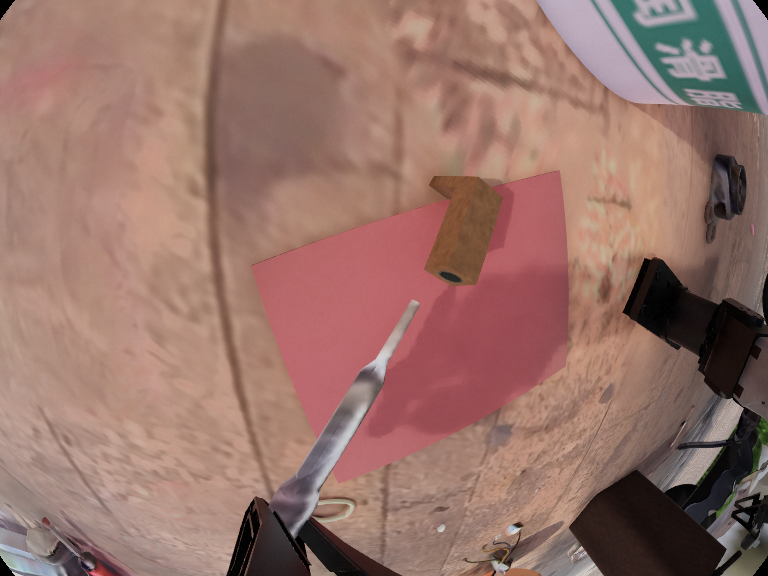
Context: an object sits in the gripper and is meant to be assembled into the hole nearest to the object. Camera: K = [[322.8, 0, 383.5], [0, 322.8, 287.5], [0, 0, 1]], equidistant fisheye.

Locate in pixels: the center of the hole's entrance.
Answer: (450, 277)
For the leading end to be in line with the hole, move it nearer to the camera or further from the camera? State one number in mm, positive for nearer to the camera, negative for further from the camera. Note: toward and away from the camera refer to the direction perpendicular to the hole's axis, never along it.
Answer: -0.6
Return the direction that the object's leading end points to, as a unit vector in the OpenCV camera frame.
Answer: [0.50, -0.84, 0.19]
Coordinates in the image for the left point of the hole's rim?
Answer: (440, 273)
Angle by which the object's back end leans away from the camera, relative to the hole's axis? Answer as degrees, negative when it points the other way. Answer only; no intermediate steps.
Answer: 0
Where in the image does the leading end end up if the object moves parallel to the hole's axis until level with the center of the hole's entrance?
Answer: (429, 268)
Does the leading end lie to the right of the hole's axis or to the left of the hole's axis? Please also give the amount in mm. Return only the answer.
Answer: 9.7 mm left
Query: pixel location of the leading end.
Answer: (416, 302)
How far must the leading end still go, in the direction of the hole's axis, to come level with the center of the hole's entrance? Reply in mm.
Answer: 15.4 mm
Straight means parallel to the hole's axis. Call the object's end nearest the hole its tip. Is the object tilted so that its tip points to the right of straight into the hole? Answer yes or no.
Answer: yes
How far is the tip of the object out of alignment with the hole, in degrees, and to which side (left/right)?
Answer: 8 degrees, right
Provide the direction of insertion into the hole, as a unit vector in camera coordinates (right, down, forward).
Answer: [0.38, -0.90, 0.22]
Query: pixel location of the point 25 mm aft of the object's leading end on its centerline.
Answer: (384, 355)
